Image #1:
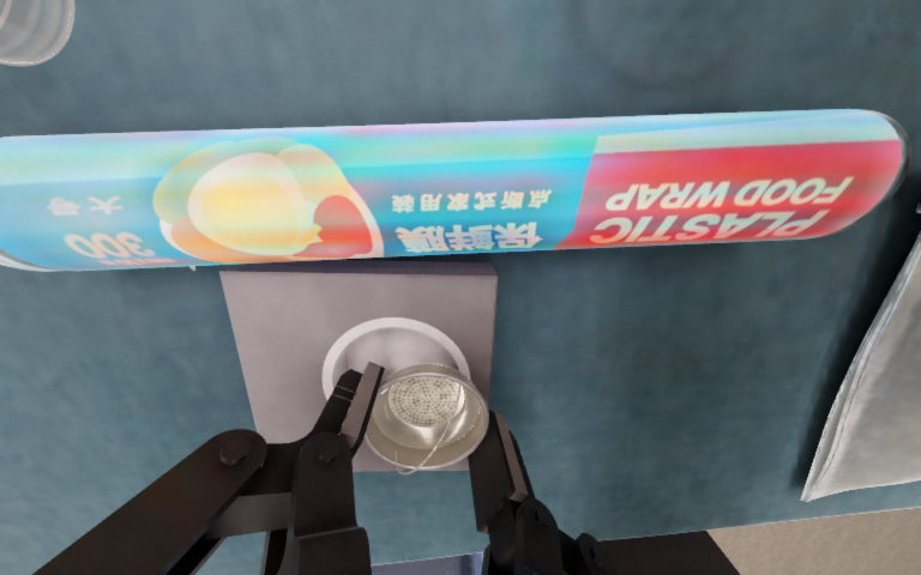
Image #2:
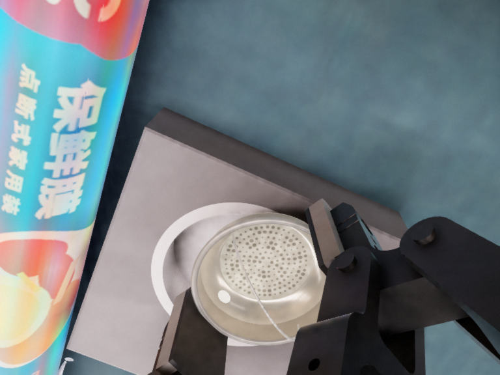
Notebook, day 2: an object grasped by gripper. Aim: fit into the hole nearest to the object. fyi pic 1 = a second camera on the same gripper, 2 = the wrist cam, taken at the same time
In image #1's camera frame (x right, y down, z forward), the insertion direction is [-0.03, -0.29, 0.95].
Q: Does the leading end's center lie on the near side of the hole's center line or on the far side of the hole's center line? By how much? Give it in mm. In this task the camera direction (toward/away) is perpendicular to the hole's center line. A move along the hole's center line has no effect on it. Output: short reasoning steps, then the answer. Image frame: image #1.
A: Image #1: leading end at [427, 398], hole at [397, 385]
Image #2: leading end at [266, 261], hole at [237, 280]
Let g be the gap along the axis, d the offset away from image #1's camera, and s the offset to the right in image #1
s ≈ 14.4 mm
In image #1 it looks 2.5 mm out along the axis: 0.61 g + 0.79 d - 0.07 s = 2.5
In image #2 it looks 9.5 mm across the axis (right is positive): 0.89 d + 0.46 s = 9.5
Solving: g = 1.6 mm, d = 3.2 mm
Answer: far side, 3.2 mm

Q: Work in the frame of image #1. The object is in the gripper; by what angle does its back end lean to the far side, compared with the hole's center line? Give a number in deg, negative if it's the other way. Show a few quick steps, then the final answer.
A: Leading end at [427, 398]
30 mm back along its center line: [424, 459]
If it were straight, that would be at [420, 456]
The difference has a component of 2.8 px to the far side
At about 2.22 px/mm, that's 2.8 / 2.22 = 1.3 mm
Its back end leans asin(1.3 / 30) = 2° that way, so its leading end points to the near side
Answer: +2

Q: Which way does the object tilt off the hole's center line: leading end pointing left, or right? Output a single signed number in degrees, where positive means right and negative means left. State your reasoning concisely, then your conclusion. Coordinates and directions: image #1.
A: Leading end at [427, 398]
30 mm back along its center line: [424, 459]
If it were straight, that would be at [420, 456]
The difference has a component of 5.1 px right
At about 2.83 px/mm, that's 5.1 / 2.83 = 1.8 mm
Its back end leans asin(1.8 / 30) = 3° that way, so its leading end points left
Answer: -3

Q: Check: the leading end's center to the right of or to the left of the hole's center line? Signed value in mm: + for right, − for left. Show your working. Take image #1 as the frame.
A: Leading end at [427, 398], hole at [397, 385]
Gap along the axis ≈ 1.4 mm
Pushed straight in, it lands at [427, 396]
Its miss has a component of 31.7 px right
Scale that way ≈ 2.21 px/mm
Offset = 31.7 / 2.21 = 14.3 mm
Answer: +14.3
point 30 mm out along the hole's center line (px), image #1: [381, 439]
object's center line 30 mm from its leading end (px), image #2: [269, 316]
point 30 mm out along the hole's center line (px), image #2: [228, 337]
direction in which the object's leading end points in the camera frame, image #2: [0.00, -0.40, 0.92]
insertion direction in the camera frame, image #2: [0.07, -0.42, 0.91]
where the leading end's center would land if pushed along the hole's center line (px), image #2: [266, 259]

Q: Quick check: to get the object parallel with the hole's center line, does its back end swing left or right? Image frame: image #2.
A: left

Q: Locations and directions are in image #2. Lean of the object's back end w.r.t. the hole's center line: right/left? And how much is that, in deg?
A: right, 4 degrees
